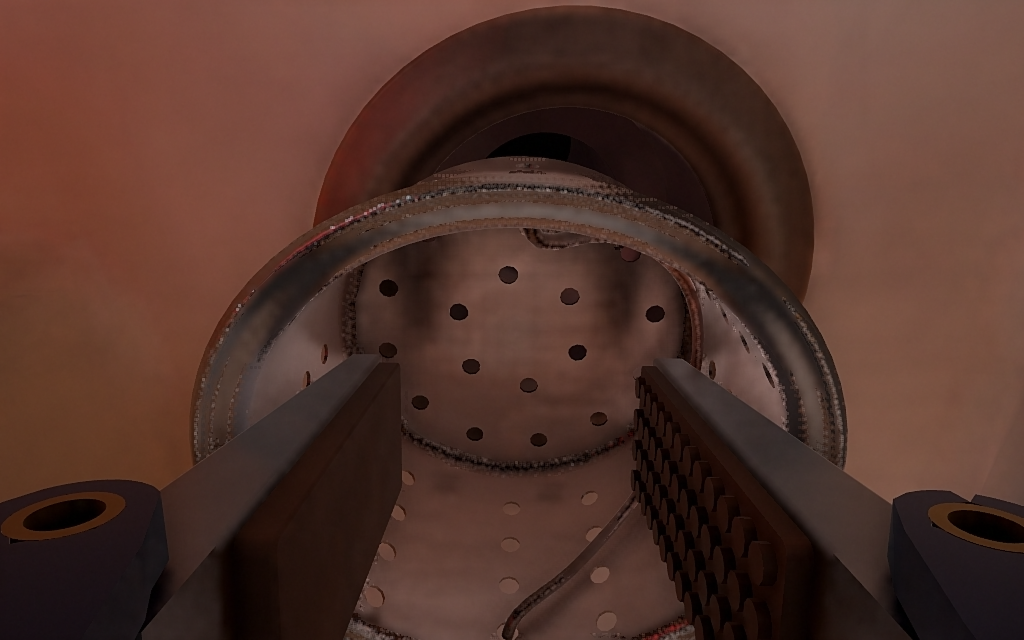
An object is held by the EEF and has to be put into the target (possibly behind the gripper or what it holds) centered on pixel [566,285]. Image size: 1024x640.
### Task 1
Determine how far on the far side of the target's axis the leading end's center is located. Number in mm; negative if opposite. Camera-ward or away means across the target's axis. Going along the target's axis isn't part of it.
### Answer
-6.5
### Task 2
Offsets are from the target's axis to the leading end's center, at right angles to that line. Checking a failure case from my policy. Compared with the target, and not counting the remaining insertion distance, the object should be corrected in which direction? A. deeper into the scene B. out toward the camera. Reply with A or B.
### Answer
A
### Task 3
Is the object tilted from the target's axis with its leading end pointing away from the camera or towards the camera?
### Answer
towards
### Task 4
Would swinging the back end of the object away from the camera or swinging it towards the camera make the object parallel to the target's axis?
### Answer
towards
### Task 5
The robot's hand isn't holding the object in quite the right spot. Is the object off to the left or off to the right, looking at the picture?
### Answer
It's off to the left.
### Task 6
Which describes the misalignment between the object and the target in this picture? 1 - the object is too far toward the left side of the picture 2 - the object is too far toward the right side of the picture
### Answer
1
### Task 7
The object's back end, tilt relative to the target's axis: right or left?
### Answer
left
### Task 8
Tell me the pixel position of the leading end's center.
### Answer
[519, 331]
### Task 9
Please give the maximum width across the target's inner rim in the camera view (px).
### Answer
408 px
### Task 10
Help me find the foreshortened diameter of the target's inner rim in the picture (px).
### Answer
373 px
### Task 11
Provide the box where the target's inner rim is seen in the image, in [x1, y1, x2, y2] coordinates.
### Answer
[366, 74, 766, 452]
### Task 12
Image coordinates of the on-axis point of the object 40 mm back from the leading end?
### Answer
[515, 483]
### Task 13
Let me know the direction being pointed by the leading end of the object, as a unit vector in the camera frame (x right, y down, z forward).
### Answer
[0.02, -0.46, 0.89]
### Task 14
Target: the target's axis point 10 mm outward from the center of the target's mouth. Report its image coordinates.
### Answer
[572, 302]
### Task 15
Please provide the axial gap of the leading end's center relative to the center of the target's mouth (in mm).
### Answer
31.1 mm
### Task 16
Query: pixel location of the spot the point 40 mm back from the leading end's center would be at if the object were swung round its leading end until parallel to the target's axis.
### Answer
[537, 471]
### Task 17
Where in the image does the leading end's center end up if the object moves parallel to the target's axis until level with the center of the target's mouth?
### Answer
[511, 270]
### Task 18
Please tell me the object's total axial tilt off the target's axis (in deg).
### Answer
5°
